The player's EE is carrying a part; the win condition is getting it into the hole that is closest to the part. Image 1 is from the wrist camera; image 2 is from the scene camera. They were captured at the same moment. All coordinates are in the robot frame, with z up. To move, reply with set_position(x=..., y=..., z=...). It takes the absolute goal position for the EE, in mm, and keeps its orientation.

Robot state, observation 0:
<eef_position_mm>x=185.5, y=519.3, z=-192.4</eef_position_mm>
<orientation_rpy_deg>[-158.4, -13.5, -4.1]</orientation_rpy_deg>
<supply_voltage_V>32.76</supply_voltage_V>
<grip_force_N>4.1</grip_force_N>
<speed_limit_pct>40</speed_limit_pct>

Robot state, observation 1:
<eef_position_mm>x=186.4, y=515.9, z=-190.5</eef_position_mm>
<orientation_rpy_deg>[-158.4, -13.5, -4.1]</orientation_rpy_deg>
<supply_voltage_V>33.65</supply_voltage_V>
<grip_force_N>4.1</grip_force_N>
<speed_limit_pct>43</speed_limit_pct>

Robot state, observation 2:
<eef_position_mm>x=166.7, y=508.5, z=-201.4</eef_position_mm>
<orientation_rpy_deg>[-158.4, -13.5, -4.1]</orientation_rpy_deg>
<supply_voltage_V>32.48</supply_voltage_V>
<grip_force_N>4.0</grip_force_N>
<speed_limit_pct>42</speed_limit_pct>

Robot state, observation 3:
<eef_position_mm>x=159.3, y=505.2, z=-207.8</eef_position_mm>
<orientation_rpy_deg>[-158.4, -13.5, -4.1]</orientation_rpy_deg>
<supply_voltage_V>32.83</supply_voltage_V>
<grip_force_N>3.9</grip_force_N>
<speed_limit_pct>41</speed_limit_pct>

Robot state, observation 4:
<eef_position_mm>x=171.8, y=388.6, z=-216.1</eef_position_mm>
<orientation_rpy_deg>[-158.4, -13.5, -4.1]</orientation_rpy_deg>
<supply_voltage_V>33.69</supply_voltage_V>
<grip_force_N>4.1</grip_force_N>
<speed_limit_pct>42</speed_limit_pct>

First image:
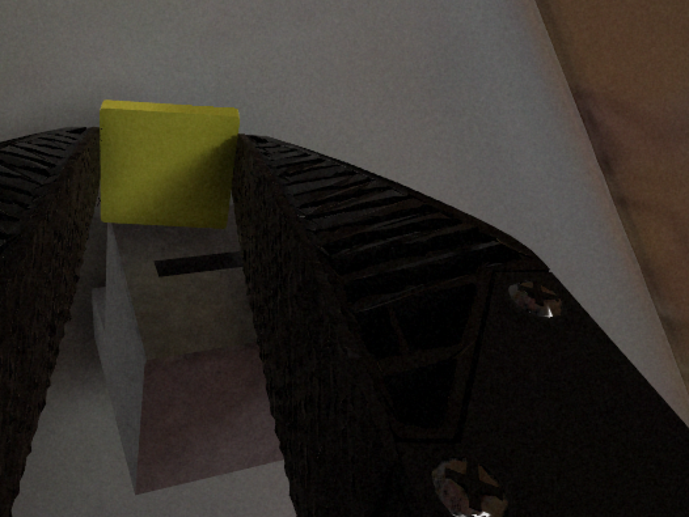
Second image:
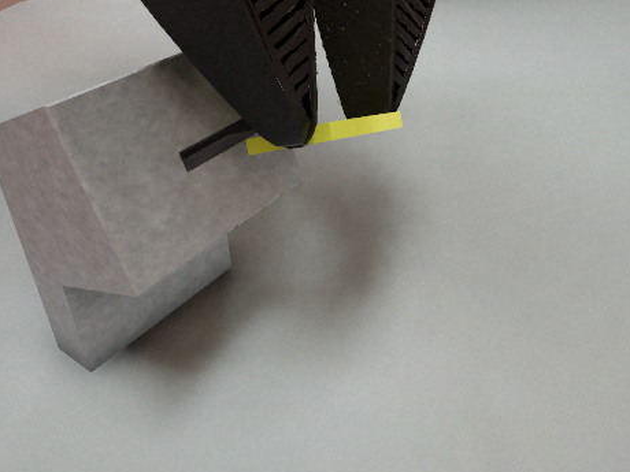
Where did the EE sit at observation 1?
x=186.4, y=515.9, z=-190.5

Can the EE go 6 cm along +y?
set_position(x=171.8, y=448.6, z=-216.1)
